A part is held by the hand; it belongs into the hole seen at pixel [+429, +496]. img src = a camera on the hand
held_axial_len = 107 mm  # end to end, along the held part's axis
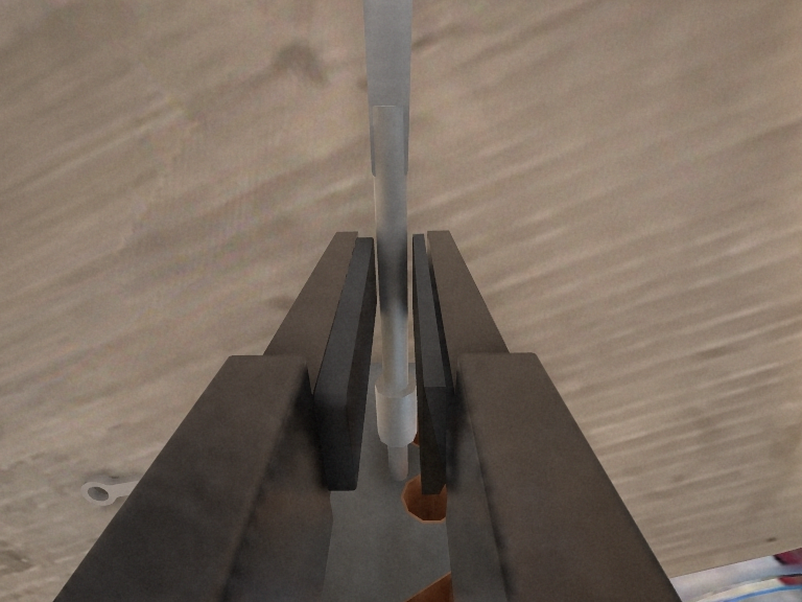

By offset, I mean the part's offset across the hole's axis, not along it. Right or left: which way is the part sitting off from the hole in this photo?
left
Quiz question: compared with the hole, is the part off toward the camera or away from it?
Away from it
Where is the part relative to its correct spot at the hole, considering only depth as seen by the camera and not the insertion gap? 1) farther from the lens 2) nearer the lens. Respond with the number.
1
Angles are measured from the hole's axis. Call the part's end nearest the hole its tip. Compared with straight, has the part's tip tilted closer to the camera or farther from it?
Farther from the camera.
